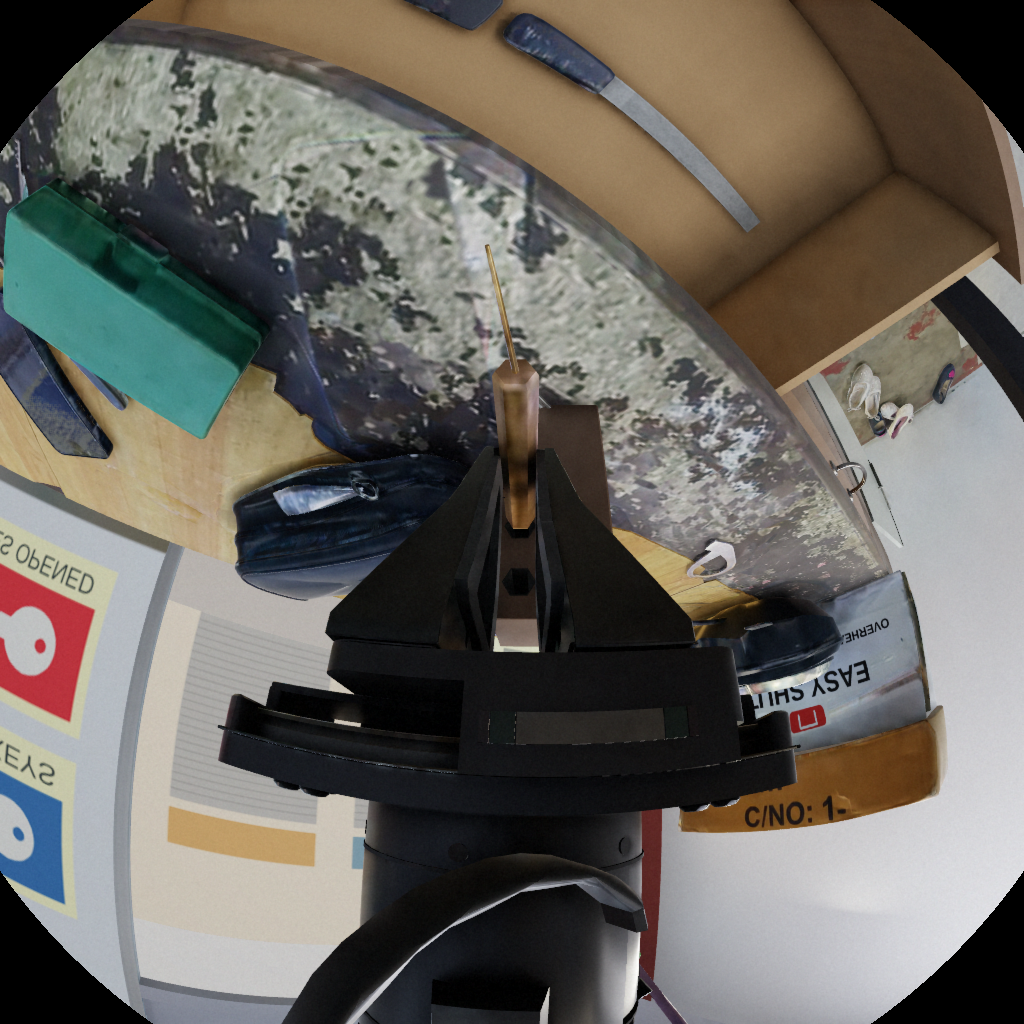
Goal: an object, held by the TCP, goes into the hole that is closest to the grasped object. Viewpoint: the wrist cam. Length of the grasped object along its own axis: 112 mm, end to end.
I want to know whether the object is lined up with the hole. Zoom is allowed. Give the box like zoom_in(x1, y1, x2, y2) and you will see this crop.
zoom_in(450, 440, 580, 570)
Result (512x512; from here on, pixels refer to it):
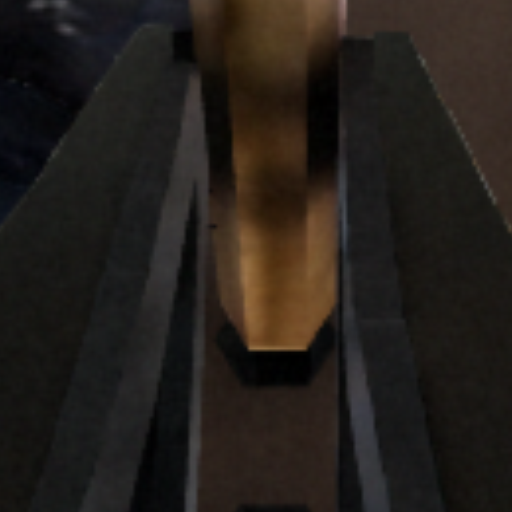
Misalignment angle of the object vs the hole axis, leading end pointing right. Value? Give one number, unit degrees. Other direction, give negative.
-1
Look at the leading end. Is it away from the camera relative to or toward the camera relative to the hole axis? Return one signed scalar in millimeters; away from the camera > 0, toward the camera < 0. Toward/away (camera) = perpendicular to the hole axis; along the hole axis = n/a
-2
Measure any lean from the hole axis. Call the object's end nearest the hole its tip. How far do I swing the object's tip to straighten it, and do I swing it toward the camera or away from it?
5°, toward the camera
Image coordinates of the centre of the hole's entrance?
(277, 339)
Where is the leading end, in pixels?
(278, 310)
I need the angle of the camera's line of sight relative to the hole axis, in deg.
30°
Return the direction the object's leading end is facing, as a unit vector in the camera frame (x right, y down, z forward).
[0.04, 0.45, 0.89]
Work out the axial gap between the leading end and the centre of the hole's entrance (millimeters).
10 mm
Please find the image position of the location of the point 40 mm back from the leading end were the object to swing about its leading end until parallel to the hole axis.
(257, 50)
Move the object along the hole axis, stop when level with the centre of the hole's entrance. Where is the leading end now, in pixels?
(281, 359)
